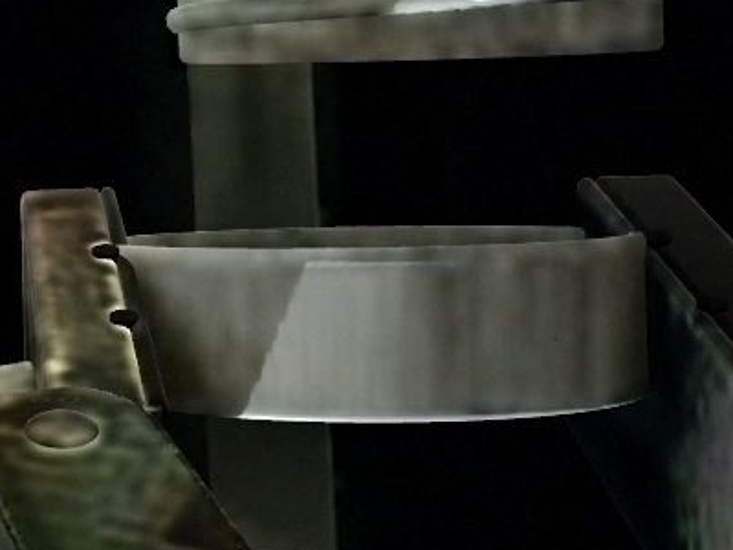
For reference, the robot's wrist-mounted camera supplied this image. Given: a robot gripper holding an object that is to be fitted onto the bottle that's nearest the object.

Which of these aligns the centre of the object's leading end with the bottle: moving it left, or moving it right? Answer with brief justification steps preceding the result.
Leading end at (362, 236), bottle at (415, 55)
Gap along the axis ≈ 13.4 mm
Pushed straight on, it lands at (356, 57)
Its miss has a component of 58.2 px left
Scale that way ≈ 13.8 px/mm
Offset = 58.2 / 13.8 = 4.2 mm
Final answer: Right

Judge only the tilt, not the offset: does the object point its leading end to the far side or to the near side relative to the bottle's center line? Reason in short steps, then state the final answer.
Leading end at (362, 236)
10 mm back along its center line: (367, 370)
If it were straight, that would be at (366, 369)
The difference has a component of 1.3 px to the near side
At about 2.17 px/mm, that's 1.3 / 2.17 = 0.6 mm
Its tail end leans asin(0.6 / 10) = 3° that way, so its leading end points to the far side
Final answer: Far side

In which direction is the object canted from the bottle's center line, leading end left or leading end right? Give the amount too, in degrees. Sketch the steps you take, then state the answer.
Leading end at (362, 236)
10 mm back along its center line: (367, 370)
If it were straight, that would be at (366, 369)
The difference has a component of 1.2 px right
At about 13.73 px/mm, that's 1.2 / 13.73 = 0.1 mm
Its tail end leans asin(0.1 / 10) = 1° that way, so its leading end points left
Final answer: Left, 1°

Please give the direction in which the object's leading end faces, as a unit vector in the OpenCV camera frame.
[-0.03, -1.00, 0.05]

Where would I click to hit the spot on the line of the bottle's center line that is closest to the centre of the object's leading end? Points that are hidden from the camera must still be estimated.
(420, 235)

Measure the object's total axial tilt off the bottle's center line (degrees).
3°
